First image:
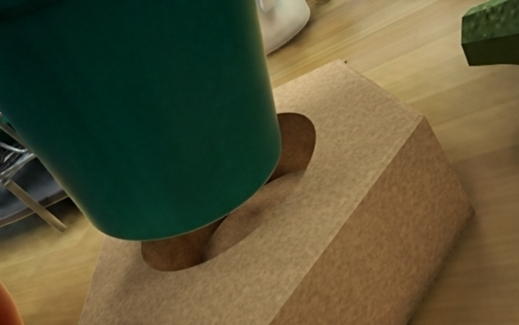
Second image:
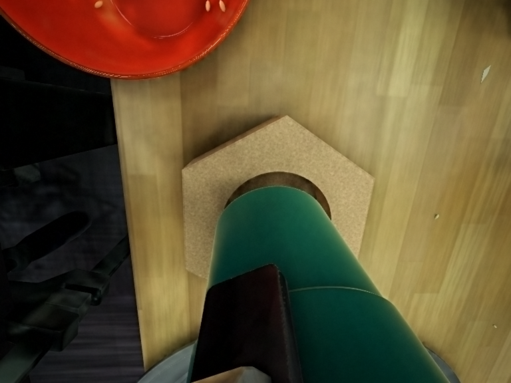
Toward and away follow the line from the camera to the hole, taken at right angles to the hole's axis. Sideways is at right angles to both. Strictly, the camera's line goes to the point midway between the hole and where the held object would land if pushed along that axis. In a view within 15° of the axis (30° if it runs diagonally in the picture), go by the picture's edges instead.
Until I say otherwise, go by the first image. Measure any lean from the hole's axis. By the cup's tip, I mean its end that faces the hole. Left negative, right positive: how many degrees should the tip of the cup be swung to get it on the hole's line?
16°

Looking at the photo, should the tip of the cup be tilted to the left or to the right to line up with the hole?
To the right.

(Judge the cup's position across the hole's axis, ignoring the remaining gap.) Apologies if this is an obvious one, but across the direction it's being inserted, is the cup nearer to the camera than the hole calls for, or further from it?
nearer

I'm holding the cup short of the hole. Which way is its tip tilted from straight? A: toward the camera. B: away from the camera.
B

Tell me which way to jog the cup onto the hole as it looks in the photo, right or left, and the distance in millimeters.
Right, 6.4 millimeters

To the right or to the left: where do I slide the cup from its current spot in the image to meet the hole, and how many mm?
To the right, 6.4 mm

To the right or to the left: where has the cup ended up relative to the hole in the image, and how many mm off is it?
To the left, 6.4 mm
